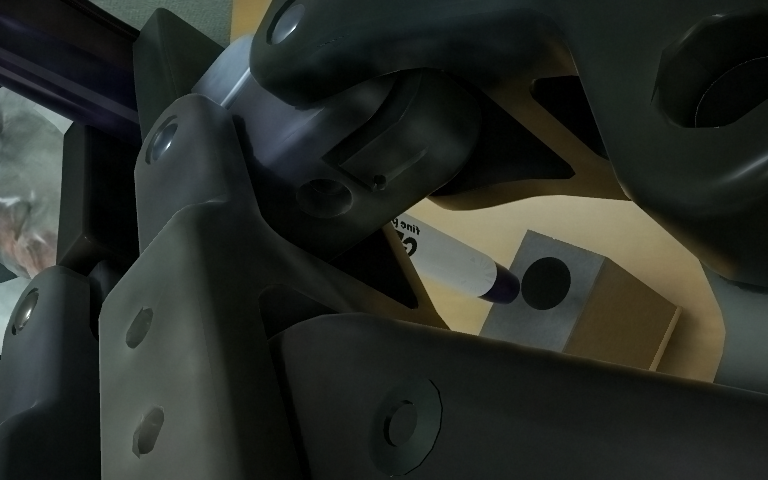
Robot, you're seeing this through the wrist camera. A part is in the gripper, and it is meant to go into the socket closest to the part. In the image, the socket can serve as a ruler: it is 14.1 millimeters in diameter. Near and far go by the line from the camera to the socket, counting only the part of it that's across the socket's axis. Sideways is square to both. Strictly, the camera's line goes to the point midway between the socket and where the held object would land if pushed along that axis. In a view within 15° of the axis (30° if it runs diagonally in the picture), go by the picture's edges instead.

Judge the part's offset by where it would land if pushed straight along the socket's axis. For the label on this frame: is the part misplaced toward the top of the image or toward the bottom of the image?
Bottom
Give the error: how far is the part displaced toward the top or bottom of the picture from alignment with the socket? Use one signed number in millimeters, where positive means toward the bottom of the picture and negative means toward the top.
+6 mm
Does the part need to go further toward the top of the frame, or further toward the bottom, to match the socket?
Further toward the top
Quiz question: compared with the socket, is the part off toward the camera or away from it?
Away from it
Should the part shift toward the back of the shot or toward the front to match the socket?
Toward the front
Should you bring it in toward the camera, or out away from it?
In toward the camera
